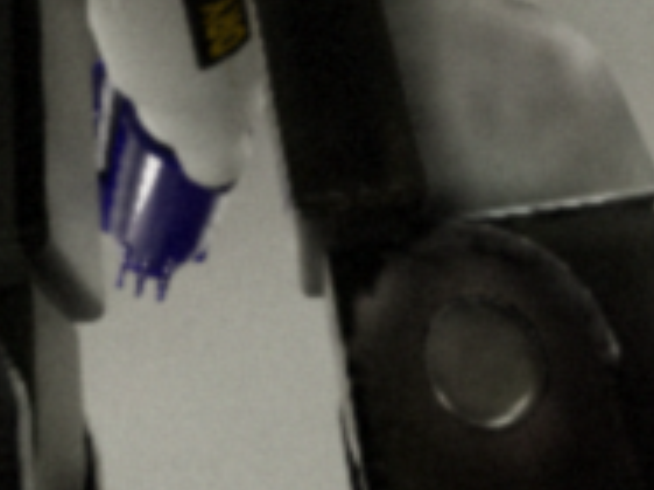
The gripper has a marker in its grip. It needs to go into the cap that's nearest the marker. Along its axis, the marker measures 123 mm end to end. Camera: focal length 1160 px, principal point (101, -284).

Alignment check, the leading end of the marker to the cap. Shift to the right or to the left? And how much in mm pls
left, 6.1 mm

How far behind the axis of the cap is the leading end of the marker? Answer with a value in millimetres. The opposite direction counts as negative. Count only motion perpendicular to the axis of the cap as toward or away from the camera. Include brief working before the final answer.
Leading end at (222, 187), cap at (189, 105)
Gap along the axis ≈ 8.4 mm
Pushed straight in, it lands at (210, 222)
Its miss has a component of 102.4 px toward the viewer
Scale that way ≈ 8.15 px/mm
Offset = 102.4 / 8.15 = 12.6 mm
So: -12.6

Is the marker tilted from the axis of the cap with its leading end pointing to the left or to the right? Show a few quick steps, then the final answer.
Leading end at (222, 187)
30 mm back along its center line: (184, 26)
If it were straight, that would be at (279, 27)
The difference has a component of 90.9 px to the left
At about 11.65 px/mm, that's 90.9 / 11.65 = 7.8 mm
Its tail end leans asin(7.8 / 30) = 15° that way, so its leading end points to the right
So: right

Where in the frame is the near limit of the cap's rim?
(173, 154)

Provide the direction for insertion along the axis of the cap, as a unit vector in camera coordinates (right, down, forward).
[-0.09, 0.74, 0.67]

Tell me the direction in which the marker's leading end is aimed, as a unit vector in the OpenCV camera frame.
[0.18, 0.73, 0.65]

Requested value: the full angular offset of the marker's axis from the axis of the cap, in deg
16°
